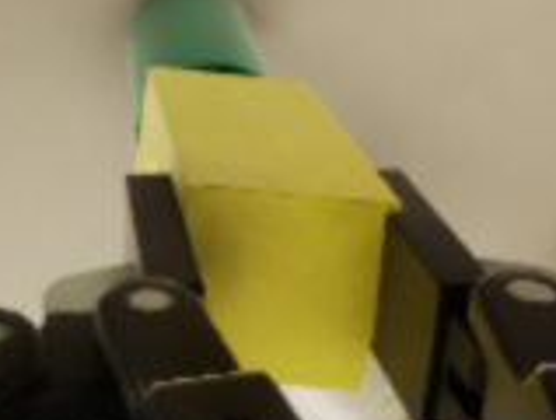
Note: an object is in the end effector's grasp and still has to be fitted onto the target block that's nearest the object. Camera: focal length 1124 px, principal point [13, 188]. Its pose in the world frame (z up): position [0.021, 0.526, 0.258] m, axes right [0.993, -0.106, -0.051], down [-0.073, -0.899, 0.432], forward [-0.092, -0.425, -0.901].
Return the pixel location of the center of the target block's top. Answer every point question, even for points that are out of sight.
[211, 135]

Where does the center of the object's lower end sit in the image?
[215, 148]

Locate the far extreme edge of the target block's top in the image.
[229, 200]

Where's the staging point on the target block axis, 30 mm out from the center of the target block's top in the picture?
[231, 206]

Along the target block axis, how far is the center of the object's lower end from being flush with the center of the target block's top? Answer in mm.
2.6 mm

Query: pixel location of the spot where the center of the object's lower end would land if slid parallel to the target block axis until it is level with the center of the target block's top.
[214, 143]

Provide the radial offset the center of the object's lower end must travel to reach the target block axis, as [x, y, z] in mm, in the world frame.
[-0.3, 1.6, 0.0]

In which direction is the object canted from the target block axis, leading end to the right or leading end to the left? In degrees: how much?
3° left

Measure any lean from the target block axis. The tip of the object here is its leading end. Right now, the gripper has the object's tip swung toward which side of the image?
Left

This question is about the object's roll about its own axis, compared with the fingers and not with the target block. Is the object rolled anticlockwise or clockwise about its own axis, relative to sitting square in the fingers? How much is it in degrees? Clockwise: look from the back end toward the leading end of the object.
7° clockwise

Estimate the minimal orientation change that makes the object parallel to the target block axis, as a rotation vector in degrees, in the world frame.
[4, -2, 0]

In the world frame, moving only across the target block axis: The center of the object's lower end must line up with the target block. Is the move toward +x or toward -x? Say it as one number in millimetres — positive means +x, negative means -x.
-0.3

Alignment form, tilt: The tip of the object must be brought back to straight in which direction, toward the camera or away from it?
The tip must be brought back 4° toward the camera.

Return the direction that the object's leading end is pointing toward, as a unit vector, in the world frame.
[-0.03, -0.08, -1.00]

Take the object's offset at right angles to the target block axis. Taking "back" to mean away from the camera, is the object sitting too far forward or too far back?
too far back

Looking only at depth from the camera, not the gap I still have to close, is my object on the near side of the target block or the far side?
It's on the far side.

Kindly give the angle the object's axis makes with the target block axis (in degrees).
5
